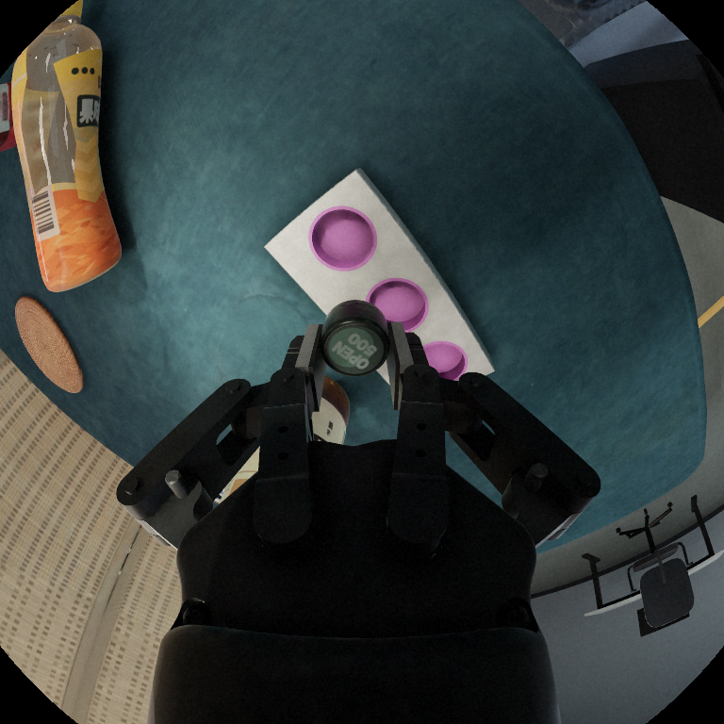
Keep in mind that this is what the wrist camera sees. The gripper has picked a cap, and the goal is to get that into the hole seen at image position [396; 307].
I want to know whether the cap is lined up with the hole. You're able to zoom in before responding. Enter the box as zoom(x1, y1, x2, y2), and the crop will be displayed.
zoom(270, 190, 490, 410)
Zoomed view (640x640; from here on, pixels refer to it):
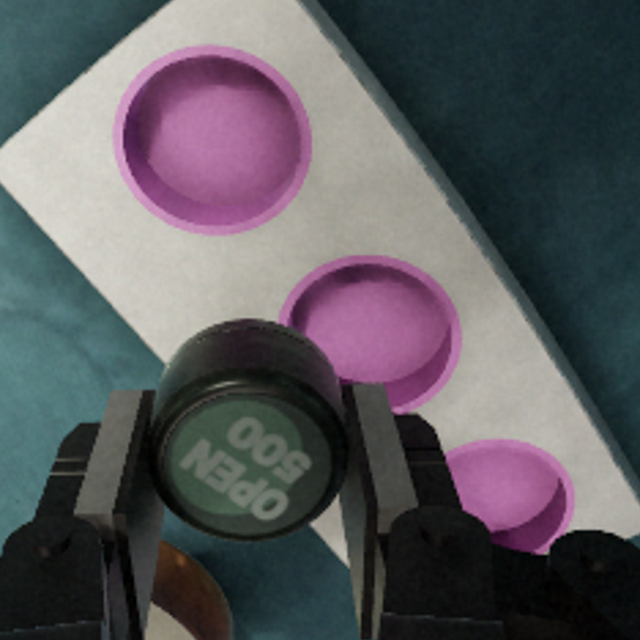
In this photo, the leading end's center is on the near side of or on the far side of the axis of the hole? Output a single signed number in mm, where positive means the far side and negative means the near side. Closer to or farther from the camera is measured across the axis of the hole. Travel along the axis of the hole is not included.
-4.3
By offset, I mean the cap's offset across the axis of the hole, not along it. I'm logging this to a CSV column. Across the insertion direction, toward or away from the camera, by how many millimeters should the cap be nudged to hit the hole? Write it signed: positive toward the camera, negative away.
-4.3
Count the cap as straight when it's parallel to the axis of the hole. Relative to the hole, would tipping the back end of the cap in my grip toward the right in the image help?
No
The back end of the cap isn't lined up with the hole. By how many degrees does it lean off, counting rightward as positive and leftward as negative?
+7.0°
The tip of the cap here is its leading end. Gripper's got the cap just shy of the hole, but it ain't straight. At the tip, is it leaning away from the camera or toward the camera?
Away
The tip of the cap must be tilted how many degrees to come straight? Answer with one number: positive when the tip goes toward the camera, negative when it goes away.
+3.6°
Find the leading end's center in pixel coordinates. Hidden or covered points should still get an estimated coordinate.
(249, 402)
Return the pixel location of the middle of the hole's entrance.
(368, 340)
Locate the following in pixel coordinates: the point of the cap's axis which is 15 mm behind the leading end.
(248, 452)
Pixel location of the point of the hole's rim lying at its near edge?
(382, 265)
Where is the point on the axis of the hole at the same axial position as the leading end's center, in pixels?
(362, 442)
